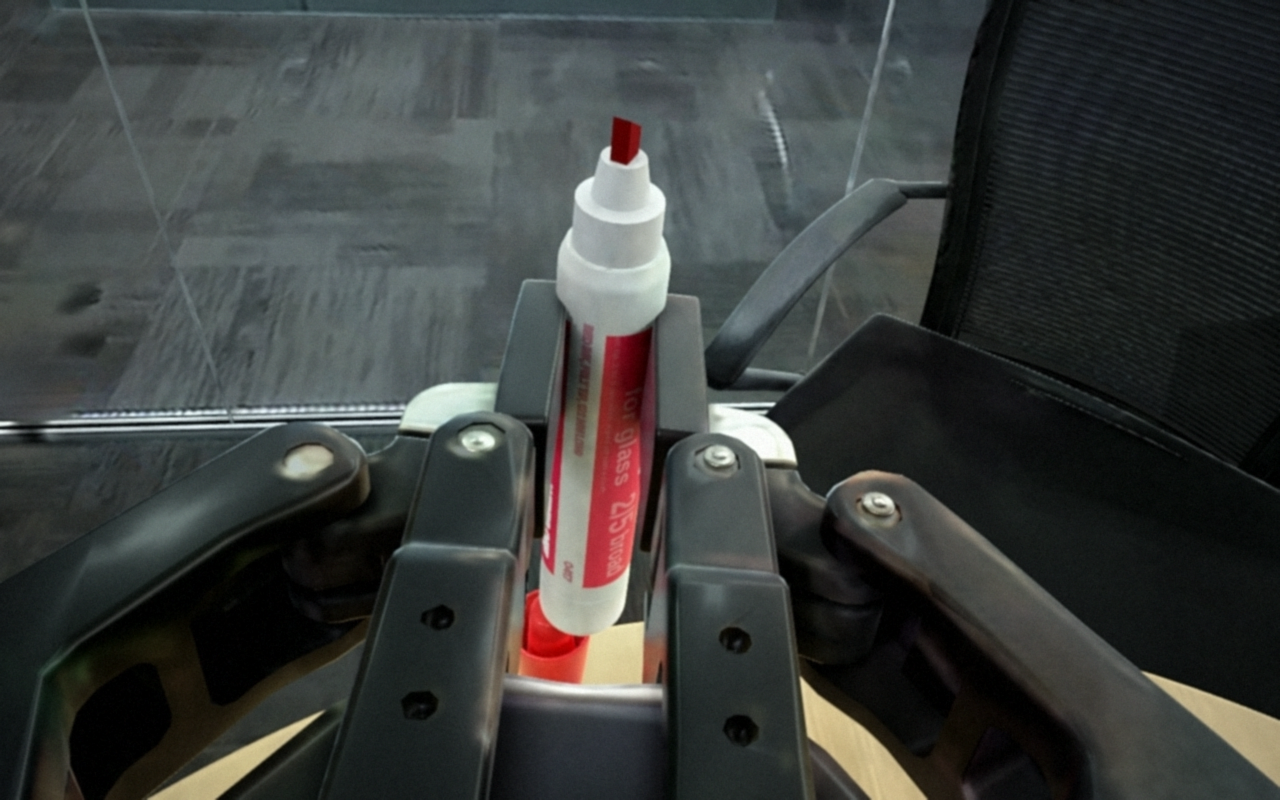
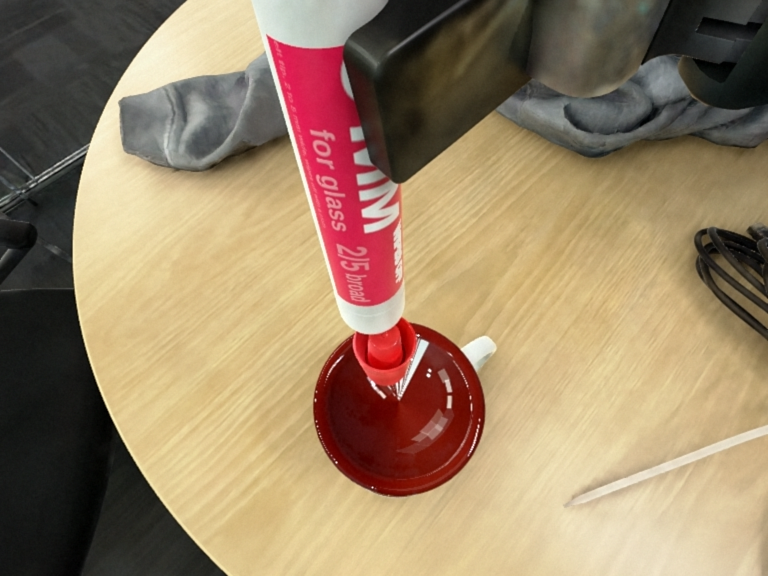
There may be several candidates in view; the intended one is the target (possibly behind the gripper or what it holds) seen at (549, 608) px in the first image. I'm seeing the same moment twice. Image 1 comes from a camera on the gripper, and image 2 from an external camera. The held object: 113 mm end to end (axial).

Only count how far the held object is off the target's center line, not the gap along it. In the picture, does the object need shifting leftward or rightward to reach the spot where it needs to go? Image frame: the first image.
It needs shifting leftward.
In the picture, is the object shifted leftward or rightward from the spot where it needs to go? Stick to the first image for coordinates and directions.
It's shifted rightward.
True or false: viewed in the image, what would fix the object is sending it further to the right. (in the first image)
False
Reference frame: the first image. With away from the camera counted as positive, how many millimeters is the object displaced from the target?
-2.3 mm
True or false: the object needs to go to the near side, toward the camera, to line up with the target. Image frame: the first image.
False
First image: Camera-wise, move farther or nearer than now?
Farther
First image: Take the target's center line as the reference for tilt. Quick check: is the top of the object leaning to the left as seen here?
No.
